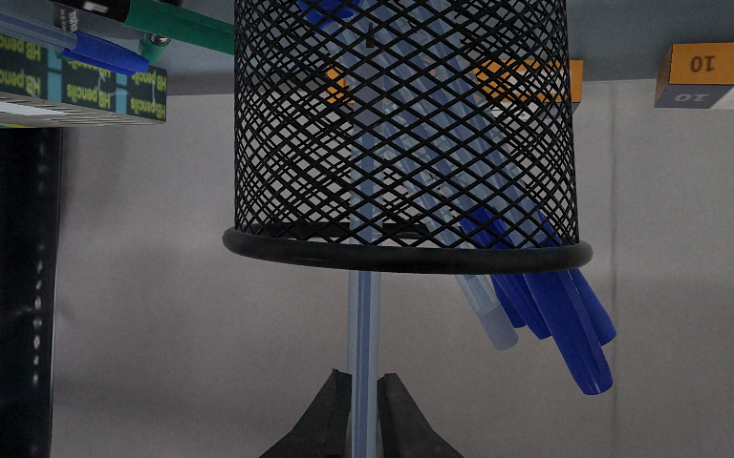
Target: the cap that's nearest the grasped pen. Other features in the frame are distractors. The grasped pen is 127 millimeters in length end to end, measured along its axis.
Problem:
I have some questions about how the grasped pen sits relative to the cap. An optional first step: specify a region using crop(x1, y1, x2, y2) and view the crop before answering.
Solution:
crop(300, 0, 480, 180)
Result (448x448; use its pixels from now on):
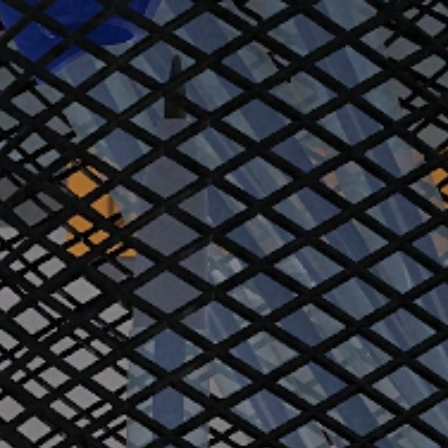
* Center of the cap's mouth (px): (91, 33)
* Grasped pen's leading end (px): (176, 56)
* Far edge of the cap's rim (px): (92, 44)
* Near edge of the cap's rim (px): (90, 20)
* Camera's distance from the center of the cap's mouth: 14.8 cm
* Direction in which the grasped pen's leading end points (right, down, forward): [0.03, -1.00, -0.06]
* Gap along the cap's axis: 1 mm
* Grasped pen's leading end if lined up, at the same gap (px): (91, 47)
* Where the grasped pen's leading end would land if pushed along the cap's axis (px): (177, 42)
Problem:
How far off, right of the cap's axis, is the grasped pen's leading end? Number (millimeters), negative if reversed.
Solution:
8
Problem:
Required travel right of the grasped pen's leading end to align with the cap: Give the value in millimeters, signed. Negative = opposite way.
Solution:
-8
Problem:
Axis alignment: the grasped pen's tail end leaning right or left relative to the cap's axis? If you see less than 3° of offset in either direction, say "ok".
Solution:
ok
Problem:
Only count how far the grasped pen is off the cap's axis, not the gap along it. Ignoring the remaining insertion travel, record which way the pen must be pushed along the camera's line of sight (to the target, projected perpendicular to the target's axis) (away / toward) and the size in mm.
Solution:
Toward, 2 mm
